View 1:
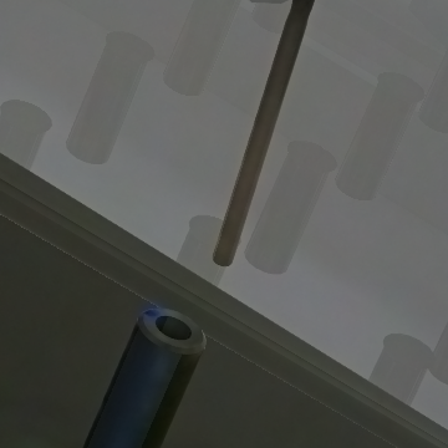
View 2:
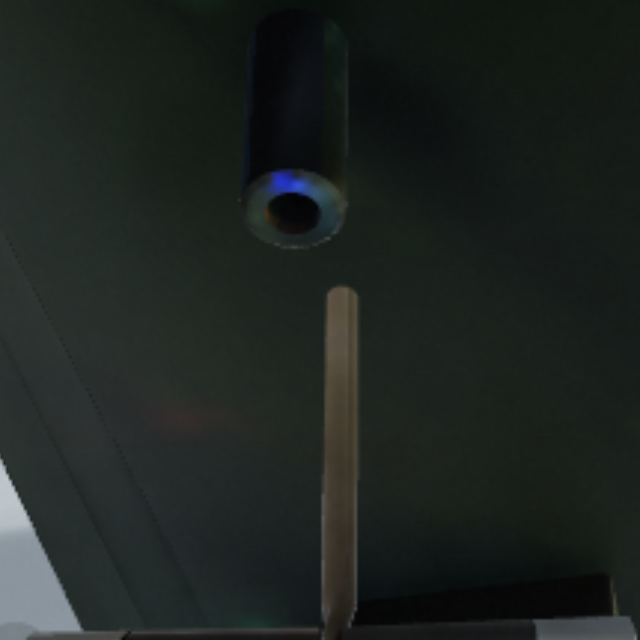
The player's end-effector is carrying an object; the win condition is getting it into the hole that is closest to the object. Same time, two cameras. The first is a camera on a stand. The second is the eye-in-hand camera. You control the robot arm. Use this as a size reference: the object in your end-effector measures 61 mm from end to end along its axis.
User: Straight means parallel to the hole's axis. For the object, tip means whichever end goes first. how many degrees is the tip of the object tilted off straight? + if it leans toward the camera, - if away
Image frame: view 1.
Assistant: +3°

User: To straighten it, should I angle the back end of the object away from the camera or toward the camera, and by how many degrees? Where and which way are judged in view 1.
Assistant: Toward the camera, 3 degrees

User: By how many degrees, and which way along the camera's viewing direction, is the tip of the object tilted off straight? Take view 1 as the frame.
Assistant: 3° toward the camera

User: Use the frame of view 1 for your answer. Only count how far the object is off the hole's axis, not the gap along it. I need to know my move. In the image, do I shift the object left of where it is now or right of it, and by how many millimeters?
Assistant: Left of it, 1.7 mm

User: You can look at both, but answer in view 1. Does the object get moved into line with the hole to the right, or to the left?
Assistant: left

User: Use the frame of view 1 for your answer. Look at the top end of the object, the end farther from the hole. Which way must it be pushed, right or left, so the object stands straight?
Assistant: Right

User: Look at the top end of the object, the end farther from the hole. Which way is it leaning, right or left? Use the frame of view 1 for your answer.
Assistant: Left

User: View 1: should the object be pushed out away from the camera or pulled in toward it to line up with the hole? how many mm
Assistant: pulled in toward the camera, 2.8 mm

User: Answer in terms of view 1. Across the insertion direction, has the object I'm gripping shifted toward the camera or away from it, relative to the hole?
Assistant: It has shifted away from the camera.

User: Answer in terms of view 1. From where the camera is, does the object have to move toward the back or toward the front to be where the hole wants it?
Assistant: front
